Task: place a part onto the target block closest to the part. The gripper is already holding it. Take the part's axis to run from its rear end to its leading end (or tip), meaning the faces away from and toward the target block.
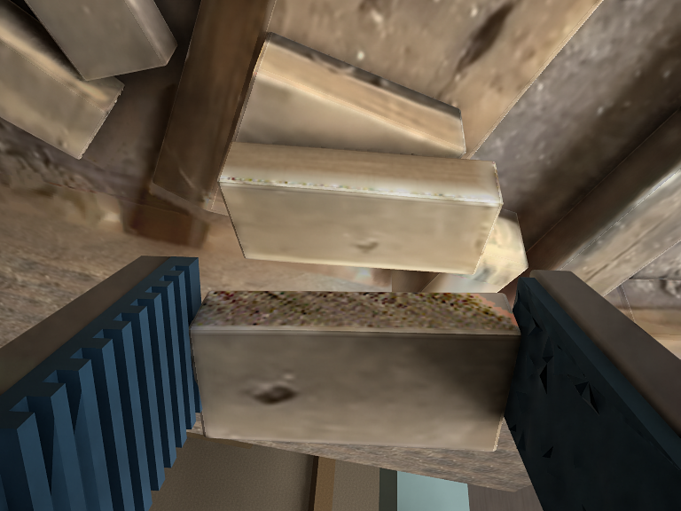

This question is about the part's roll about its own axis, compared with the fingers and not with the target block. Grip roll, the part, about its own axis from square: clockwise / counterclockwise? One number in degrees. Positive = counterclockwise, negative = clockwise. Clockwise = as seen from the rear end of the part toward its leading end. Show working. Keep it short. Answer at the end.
Across its leading end, its midline runs from (211, 341) to (494, 350)
Square in the fingers, that would run from (210, 338) to (494, 354)
So it's rolled about 2° counterclockwise
=> 2

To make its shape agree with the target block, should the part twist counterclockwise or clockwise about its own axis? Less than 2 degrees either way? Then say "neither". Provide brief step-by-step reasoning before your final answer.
Across its leading end, its midline runs from (211, 341) to (494, 350)
Matched to the target block, that would run from (210, 335) to (493, 357)
So it's rolled about 3° counterclockwise
=> Clockwise

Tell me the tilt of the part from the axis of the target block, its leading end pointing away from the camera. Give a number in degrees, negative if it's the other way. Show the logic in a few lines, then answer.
If it were straight, the part would be seen about 60° from end-on
It's seen about 41° from end-on
Its rear end leans 60 - 41 = 19° closer to the camera, so its leading end points farther from the camera
=> 19

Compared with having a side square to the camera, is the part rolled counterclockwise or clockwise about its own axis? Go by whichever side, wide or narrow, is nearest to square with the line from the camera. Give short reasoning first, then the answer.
Across its leading end, its midline runs from (211, 341) to (494, 350)
Square to the camera, that would run from (210, 333) to (492, 359)
So it's rolled about 4° counterclockwise
=> Counterclockwise

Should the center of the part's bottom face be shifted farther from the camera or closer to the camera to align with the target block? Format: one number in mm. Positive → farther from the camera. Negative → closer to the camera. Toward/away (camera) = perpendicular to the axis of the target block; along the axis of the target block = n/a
0.6

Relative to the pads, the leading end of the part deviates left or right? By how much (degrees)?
1 degree right
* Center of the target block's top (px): (356, 232)
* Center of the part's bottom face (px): (350, 346)
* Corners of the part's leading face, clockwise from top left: (200, 283), (505, 291), (485, 403), (221, 392)
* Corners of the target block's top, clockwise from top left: (216, 181), (506, 198), (477, 276), (235, 261)
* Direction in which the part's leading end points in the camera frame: [0.07, -0.51, 0.86]
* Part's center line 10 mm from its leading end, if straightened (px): (346, 403)
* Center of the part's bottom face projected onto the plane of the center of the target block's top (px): (357, 231)
